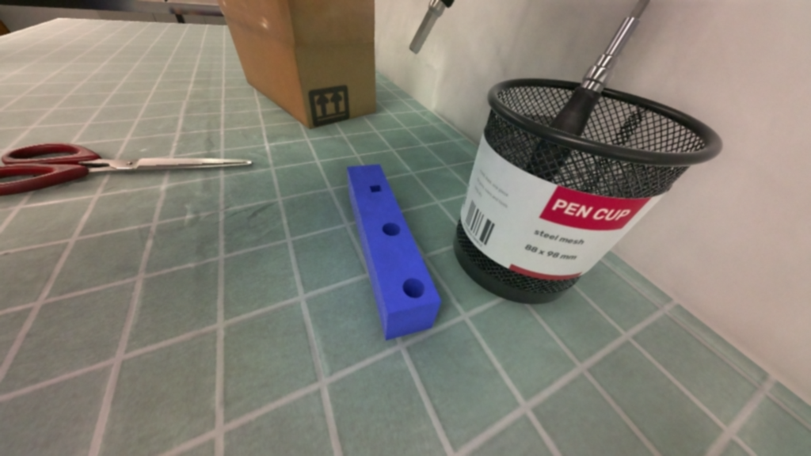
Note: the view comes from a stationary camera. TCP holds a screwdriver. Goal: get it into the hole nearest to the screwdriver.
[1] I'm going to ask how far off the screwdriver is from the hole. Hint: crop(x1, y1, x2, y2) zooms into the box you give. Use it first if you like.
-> crop(220, 0, 580, 360)
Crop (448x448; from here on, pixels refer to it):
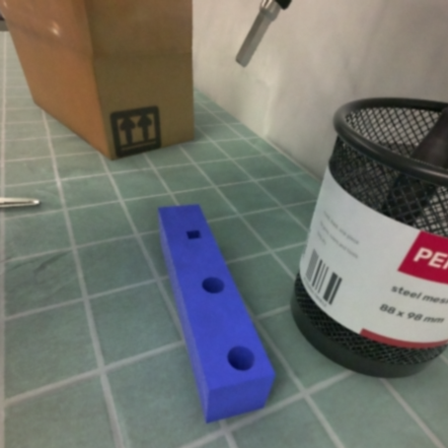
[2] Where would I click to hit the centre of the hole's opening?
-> x=213, y=285
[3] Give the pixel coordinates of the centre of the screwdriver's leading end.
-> x=240, y=64
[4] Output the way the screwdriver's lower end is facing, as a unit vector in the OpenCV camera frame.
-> [-0.54, 0.64, 0.54]
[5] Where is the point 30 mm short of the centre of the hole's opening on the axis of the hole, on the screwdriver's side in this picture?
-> x=217, y=230
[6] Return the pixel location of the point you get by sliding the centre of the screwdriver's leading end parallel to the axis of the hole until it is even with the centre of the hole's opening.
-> x=220, y=280
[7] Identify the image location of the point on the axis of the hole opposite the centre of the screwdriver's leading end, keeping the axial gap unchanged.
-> x=228, y=65
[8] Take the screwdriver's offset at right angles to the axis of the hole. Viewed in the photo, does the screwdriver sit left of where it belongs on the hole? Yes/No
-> No
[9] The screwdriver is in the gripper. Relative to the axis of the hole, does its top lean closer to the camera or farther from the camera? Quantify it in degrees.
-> farther, 4 degrees
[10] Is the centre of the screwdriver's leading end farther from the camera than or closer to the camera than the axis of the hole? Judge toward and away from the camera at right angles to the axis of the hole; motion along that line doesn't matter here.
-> farther
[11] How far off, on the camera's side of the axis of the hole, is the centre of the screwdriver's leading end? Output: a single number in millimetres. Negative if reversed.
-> -3.7
